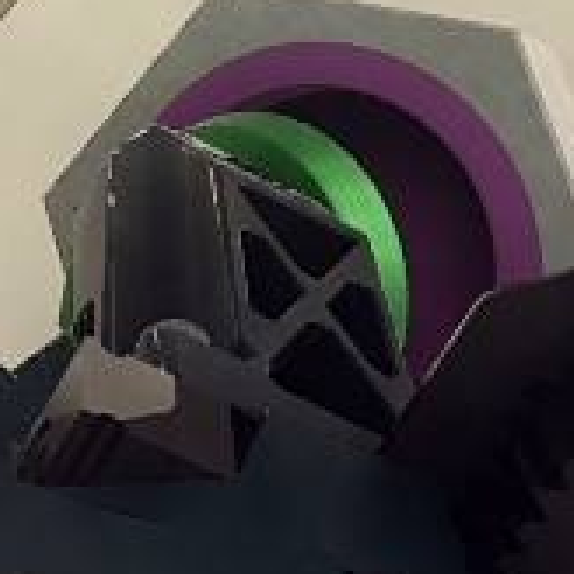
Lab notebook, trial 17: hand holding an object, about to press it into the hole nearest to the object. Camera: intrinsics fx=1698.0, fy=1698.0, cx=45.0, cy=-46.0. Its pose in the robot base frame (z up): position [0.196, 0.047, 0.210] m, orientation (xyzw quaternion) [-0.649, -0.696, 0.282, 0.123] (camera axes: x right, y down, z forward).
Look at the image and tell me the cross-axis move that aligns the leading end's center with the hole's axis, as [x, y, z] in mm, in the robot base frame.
[-2.5, 4.6, 2.2]
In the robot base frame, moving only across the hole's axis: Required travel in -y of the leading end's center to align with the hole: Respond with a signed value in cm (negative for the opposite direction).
-0.46
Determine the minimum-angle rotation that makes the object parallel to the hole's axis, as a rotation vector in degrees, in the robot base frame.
[-16, 0, 8]
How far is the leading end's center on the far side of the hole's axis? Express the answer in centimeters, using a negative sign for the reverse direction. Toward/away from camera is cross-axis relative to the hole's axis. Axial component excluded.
0.52
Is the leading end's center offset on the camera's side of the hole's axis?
no
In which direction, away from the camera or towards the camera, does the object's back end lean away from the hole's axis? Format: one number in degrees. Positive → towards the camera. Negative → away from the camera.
-17
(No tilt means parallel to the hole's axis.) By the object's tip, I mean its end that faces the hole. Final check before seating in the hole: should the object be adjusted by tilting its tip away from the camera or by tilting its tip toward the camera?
It should be adjusted by tilting its tip 17° away from the camera.
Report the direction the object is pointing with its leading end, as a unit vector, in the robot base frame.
[-0.38, 0.48, -0.79]
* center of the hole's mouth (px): (313, 262)
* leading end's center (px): (251, 291)
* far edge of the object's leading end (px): (114, 314)
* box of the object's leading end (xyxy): [113, 111, 410, 477]
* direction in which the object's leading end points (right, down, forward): [0.67, 0.12, 0.74]
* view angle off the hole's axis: 16°
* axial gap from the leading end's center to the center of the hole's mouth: 0.97 cm
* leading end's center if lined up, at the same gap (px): (291, 265)
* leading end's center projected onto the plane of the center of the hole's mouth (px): (275, 287)
